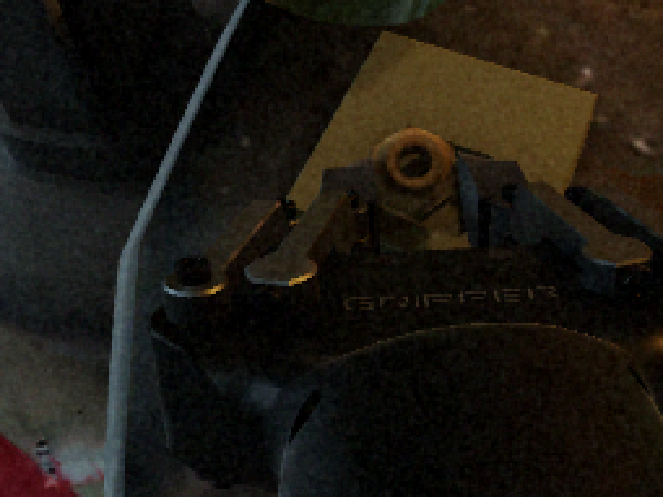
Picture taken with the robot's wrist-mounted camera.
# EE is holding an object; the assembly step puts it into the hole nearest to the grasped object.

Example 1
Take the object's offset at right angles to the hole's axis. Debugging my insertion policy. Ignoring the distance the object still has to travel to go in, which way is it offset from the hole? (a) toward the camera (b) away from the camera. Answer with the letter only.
b

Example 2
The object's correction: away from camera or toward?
Toward the camera.

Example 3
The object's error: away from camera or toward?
Away from the camera.

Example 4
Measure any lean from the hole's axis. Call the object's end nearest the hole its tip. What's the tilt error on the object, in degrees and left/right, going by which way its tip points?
4° left

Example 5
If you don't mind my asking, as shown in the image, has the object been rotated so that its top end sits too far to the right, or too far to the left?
Its top end sits 4° too far to the right.

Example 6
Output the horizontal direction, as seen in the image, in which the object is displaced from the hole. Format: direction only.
left

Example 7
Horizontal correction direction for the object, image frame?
right

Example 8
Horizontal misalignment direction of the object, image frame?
left

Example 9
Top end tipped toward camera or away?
toward

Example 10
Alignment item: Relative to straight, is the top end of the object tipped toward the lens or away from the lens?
The top end is tipped 13° toward the lens.
